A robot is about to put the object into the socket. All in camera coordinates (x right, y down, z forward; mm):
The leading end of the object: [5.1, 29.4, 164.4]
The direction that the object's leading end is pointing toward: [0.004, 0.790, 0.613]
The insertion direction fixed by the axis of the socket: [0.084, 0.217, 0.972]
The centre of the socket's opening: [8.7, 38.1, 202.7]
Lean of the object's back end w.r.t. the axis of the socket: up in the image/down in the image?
up
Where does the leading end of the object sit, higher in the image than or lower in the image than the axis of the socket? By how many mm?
higher, 0.1 mm
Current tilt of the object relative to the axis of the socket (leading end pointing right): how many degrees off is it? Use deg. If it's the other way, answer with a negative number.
-3
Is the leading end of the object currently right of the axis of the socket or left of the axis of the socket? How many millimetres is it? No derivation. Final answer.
left, 0.3 mm
